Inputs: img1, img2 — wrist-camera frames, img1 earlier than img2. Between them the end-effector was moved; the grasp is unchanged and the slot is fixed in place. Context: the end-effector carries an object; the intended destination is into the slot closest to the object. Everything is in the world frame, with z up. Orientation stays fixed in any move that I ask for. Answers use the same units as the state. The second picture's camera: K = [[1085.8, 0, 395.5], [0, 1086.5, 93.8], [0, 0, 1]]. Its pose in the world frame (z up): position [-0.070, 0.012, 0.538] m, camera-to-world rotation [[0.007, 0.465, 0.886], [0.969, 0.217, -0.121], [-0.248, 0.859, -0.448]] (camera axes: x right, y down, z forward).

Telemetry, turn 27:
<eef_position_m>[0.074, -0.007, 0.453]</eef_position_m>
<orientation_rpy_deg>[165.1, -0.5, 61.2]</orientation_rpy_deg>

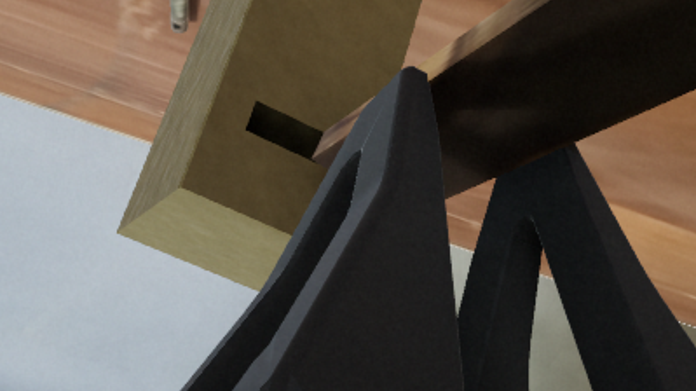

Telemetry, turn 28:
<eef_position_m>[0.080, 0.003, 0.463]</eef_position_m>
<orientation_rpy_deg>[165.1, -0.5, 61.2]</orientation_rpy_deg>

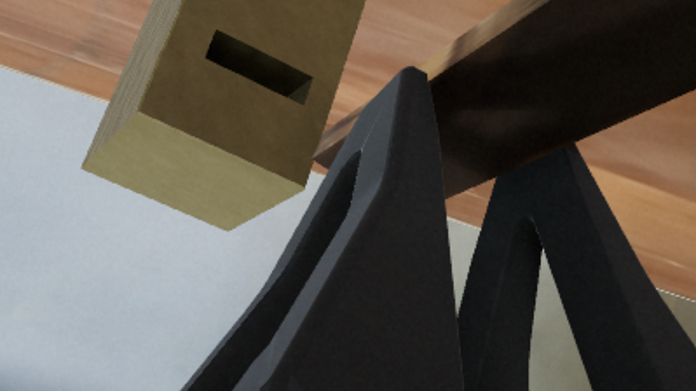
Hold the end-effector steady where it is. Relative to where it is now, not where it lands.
[0.000, 0.000, 0.000]
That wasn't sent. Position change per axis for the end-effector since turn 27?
[0.006, 0.010, 0.010]
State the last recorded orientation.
[165.1, -0.5, 61.2]
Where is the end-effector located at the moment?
[0.080, 0.003, 0.463]
